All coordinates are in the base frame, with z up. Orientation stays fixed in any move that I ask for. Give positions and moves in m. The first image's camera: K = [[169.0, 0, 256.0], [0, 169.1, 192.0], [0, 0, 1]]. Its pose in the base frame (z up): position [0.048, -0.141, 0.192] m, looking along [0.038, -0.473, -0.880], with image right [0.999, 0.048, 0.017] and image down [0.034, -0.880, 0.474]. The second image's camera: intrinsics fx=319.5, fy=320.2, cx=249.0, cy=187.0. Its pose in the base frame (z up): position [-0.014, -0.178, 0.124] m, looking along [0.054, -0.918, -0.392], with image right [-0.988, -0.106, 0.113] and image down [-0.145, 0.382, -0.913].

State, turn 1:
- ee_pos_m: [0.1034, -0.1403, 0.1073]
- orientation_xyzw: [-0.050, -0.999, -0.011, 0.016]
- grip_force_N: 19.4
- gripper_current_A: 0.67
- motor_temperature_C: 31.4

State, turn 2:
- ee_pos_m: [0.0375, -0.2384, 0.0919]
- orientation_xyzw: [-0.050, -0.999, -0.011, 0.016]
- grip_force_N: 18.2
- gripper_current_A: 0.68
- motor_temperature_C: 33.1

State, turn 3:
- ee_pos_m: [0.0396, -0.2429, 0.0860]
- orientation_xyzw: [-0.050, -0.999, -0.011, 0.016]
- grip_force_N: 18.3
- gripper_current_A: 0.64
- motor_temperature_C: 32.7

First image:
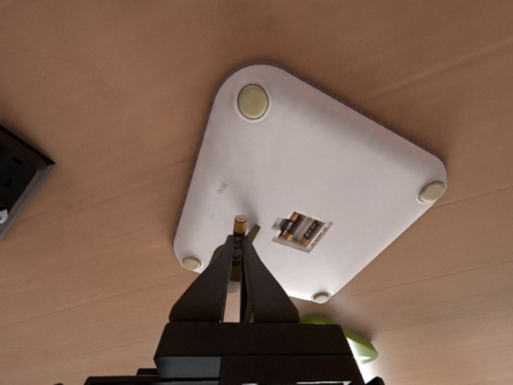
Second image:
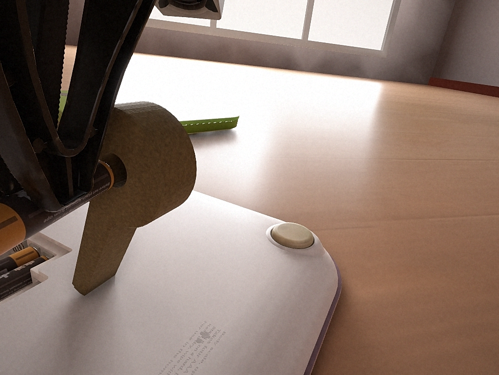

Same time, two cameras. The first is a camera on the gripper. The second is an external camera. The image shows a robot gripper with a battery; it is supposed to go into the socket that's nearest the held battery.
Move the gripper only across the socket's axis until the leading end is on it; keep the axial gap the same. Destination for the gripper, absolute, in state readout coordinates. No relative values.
[0.0397, -0.2429, 0.0858]
